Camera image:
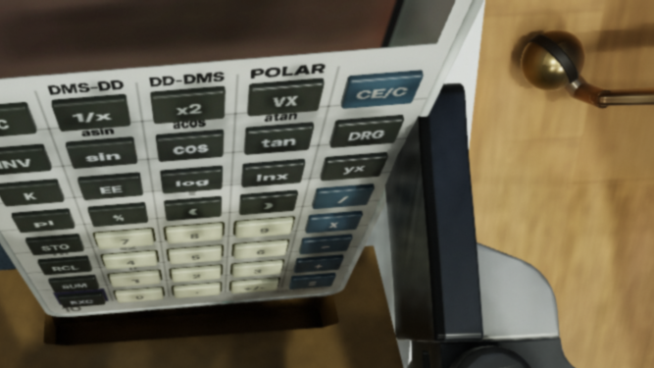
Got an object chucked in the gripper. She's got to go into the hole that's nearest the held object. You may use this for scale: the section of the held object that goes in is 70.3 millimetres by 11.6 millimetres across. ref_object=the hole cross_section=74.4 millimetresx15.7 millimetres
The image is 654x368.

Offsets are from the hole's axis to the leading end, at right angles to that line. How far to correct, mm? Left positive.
1 mm
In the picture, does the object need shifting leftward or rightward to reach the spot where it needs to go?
It needs shifting leftward.
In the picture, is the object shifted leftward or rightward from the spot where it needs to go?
It's shifted rightward.
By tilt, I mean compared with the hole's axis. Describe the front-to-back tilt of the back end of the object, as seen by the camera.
Leaning toward the camera
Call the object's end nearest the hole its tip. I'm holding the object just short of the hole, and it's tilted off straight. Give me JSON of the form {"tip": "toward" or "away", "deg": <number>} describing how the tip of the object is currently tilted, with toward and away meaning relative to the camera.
{"tip": "away", "deg": 11}
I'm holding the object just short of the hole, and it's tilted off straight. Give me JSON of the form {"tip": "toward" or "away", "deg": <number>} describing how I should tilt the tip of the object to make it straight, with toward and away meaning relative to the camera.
{"tip": "toward", "deg": 11}
